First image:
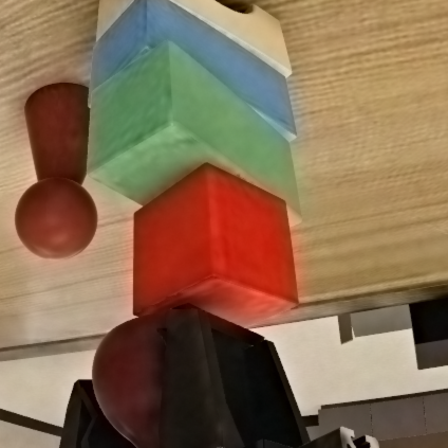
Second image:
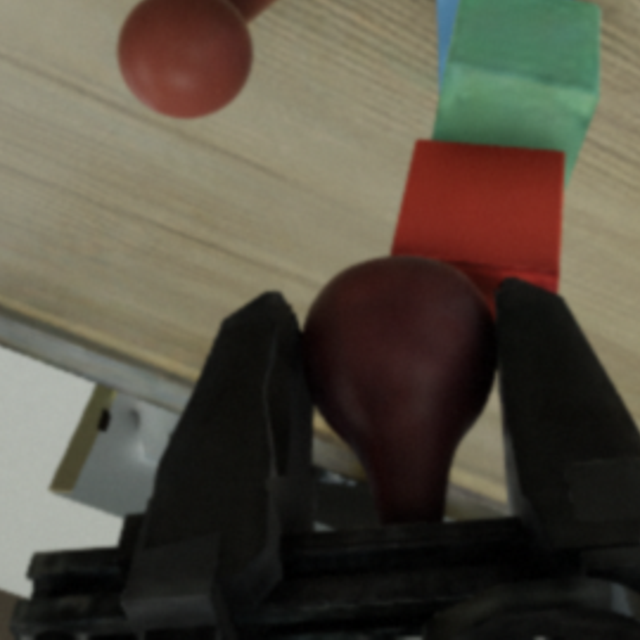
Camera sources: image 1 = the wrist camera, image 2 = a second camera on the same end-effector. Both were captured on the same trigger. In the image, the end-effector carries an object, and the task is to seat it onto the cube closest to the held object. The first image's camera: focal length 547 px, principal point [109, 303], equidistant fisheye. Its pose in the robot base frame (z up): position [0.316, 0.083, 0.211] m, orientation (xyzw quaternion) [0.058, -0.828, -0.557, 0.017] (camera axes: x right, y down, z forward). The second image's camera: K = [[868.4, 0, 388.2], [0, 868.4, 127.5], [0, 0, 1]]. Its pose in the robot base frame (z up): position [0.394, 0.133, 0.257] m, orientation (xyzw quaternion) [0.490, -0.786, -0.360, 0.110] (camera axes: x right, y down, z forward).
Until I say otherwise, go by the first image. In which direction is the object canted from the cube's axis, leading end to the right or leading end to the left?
Left
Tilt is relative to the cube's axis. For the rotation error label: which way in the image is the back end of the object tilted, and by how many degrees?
Right, 10°
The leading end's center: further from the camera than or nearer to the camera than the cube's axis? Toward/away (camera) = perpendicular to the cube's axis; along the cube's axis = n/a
Further
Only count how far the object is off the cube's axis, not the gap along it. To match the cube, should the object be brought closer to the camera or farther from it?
Closer
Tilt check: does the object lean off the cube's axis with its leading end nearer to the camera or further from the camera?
Further
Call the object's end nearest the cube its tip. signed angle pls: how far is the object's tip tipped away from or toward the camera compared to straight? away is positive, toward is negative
+9°
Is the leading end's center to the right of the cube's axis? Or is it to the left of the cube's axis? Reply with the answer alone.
Left
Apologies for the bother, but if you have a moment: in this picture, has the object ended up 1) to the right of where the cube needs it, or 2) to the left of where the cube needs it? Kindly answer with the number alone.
2
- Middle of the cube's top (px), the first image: [216, 311]
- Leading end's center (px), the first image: [155, 342]
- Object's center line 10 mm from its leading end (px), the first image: [162, 378]
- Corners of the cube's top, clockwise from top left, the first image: [131, 315], [211, 274], [303, 307], [220, 339]
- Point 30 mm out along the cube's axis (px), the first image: [219, 435]
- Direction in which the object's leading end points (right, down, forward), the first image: [-0.11, -0.84, 0.53]
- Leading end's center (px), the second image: [396, 304]
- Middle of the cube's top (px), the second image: [474, 312]
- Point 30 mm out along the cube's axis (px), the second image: [454, 468]
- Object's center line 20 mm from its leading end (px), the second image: [403, 410]
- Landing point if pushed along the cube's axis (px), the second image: [402, 276]
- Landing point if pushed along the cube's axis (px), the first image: [155, 318]
